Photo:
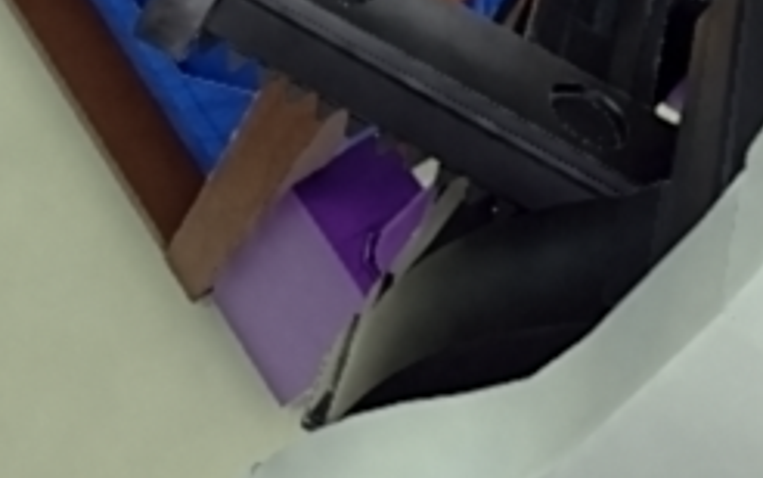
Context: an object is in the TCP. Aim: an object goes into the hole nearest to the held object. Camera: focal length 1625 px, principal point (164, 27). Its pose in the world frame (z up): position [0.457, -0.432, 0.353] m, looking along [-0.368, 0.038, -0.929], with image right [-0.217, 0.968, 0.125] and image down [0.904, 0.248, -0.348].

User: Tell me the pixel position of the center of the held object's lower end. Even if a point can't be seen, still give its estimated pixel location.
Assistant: (396, 260)
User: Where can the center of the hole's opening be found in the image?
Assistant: (403, 254)
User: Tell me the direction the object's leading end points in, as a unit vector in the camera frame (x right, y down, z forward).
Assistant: [-0.23, 0.46, 0.86]
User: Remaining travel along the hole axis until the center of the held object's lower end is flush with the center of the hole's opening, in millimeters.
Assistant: 5 mm
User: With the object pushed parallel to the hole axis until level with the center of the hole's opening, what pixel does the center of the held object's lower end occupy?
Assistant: (388, 267)
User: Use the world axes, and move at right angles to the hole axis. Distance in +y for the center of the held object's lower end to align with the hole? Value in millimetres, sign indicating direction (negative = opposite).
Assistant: 2
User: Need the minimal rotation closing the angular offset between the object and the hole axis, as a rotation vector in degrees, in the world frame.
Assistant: [4, 9, 0]
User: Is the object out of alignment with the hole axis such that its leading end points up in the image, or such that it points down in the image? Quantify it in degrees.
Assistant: Can't tell exactly from this view: somewhere between 7.0° up and 33.0° down. A closer look or another angle would help.
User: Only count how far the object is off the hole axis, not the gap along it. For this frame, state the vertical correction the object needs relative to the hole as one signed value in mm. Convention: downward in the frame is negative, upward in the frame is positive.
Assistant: +2 mm
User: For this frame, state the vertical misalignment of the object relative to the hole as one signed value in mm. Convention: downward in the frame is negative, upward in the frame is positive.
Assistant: -2 mm
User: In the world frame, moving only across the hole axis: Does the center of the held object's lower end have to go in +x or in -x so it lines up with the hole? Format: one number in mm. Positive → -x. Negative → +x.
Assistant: 3
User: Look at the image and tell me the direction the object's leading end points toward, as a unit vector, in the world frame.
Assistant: [0.15, -0.08, -0.99]
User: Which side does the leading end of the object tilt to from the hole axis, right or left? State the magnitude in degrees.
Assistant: Unclear from this view: somewhere between 15.0° left and 25.0° right. I'd look again from closer, or from another side.
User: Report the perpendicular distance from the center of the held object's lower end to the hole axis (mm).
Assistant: 3
